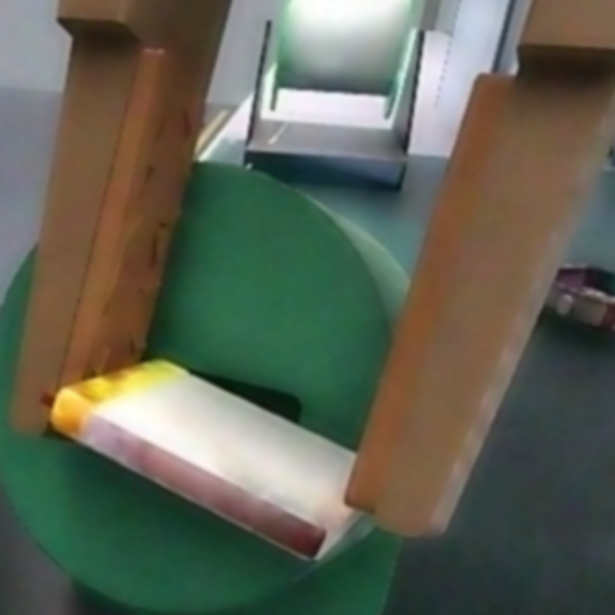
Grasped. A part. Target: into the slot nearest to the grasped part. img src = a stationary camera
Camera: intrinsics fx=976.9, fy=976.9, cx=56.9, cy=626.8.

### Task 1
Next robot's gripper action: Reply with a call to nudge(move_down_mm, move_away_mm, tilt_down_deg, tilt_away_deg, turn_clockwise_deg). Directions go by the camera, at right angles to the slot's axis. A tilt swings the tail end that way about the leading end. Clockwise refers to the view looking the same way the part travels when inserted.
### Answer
nudge(-3.4, 11.9, -12, -3, -12)
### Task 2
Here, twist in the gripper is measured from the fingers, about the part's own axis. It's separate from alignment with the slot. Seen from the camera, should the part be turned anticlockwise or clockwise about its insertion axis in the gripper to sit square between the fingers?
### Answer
Anticlockwise
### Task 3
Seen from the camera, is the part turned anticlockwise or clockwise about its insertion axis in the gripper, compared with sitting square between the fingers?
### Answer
Clockwise
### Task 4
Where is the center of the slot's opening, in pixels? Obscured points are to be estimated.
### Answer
(166, 399)
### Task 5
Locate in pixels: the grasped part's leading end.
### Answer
(265, 425)
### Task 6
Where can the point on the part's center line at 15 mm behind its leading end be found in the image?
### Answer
(207, 466)
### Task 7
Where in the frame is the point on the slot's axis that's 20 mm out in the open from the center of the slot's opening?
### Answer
(80, 402)
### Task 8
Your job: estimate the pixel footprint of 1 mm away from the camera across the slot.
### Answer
8.4
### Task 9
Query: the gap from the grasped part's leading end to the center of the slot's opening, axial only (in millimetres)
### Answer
2.4
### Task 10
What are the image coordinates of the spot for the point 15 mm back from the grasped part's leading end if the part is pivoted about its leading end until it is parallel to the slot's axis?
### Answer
(213, 431)
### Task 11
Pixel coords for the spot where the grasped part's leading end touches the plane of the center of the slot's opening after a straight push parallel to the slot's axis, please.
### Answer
(272, 425)
